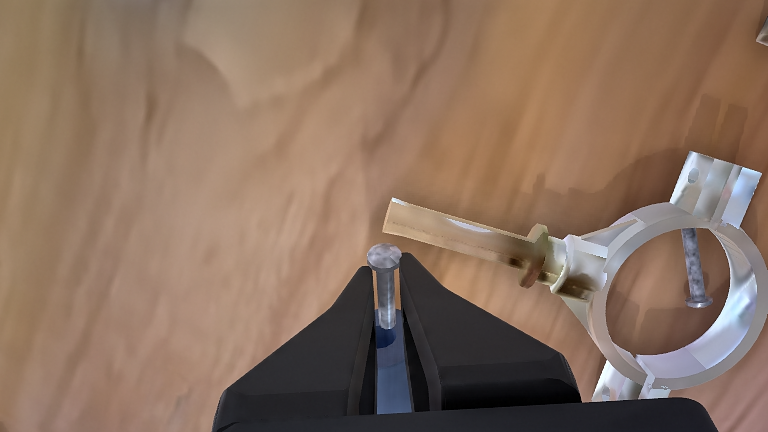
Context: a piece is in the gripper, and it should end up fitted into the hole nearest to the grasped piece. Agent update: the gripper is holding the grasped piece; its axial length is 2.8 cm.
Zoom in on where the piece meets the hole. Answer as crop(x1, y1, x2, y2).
crop(320, 230, 500, 410)
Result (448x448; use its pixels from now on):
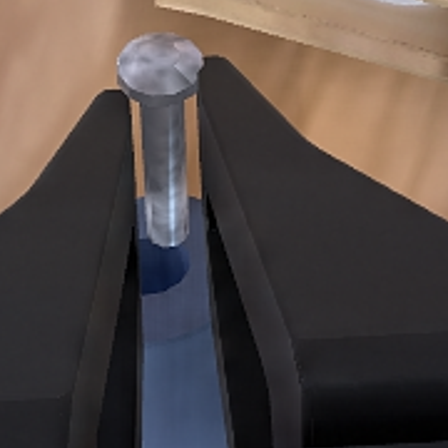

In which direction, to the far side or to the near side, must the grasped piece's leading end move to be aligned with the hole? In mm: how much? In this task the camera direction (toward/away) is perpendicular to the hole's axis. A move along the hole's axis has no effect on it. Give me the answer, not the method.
far side, 4 mm

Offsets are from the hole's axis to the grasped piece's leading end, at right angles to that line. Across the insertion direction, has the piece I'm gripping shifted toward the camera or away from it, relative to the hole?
It has shifted toward the camera.

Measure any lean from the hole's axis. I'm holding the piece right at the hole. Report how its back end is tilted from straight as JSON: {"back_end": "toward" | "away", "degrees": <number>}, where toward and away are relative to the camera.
{"back_end": "toward", "degrees": 9}

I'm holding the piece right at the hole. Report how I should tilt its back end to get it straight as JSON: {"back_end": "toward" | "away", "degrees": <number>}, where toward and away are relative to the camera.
{"back_end": "away", "degrees": 9}

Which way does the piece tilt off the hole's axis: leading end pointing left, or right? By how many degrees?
left, 6 degrees

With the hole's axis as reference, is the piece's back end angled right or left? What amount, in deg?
right, 6 degrees
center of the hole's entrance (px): (151, 265)
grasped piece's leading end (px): (167, 229)
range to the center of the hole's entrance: 19.7 cm
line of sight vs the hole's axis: 45 degrees
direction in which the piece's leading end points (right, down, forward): [0.03, 0.71, 0.70]

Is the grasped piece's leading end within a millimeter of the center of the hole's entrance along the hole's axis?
no
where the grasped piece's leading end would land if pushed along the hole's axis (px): (180, 284)
